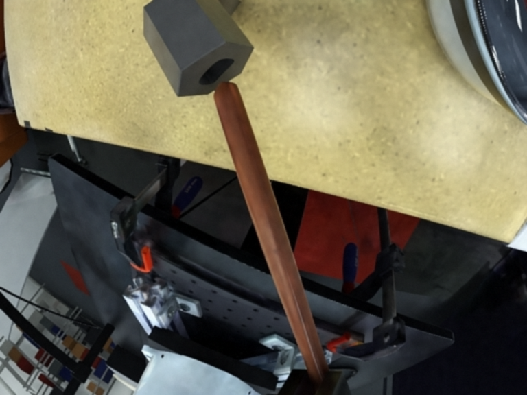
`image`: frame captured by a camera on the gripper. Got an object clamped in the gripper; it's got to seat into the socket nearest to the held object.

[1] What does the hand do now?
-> Tilt the object's back end 12 degrees right and 5 degrees away from the camera, pivoting on its leading end. Then push it straight in.
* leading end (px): (222, 82)
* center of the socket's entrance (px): (215, 72)
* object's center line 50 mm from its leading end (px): (260, 200)
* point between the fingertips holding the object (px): (323, 382)
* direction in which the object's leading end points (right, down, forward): [-0.31, -0.95, 0.02]
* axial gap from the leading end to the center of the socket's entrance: 6 mm
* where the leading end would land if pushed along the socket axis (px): (215, 72)
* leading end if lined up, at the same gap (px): (222, 82)
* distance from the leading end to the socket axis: 0 mm
